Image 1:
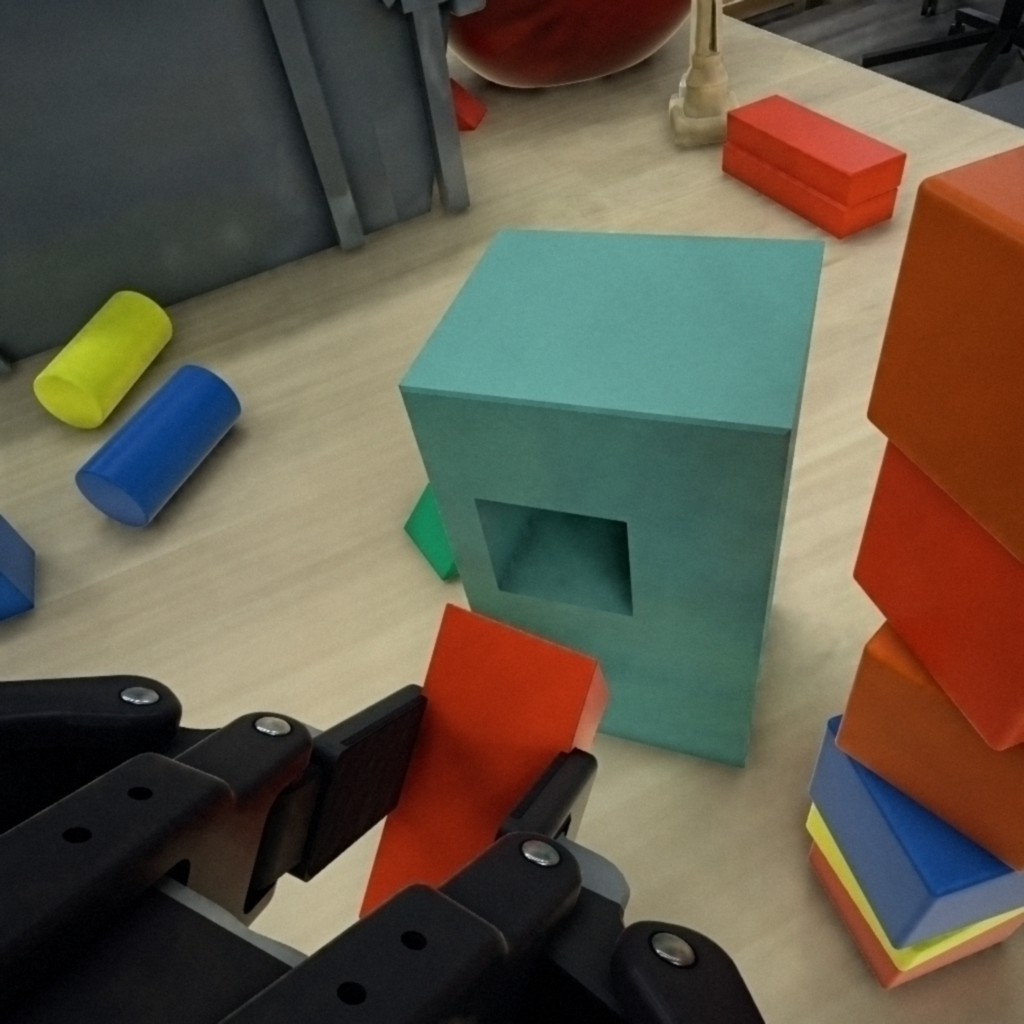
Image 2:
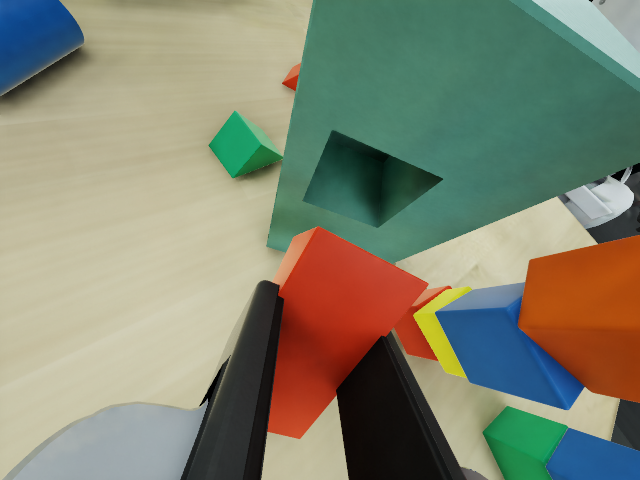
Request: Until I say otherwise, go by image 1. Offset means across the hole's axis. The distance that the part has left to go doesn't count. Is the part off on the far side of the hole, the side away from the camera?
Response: Yes
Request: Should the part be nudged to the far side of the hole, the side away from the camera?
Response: No
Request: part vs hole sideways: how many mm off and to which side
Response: 2.0 mm, right
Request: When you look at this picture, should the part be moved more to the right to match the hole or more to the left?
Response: left
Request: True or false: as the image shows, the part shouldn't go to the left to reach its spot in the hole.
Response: False
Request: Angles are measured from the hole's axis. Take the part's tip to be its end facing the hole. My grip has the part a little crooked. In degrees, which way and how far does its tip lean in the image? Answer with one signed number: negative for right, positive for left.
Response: -2°
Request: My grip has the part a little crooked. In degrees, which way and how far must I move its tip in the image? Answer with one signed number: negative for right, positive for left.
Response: 2°
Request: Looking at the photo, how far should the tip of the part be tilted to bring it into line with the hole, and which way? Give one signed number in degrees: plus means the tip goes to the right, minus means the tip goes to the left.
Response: -2°
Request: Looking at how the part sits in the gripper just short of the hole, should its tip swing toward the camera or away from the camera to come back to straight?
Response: Its tip should swing 19° away from the camera.
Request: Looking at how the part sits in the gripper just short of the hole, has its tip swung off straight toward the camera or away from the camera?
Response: Its tip has swung 19° toward the camera.
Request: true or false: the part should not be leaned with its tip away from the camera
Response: false
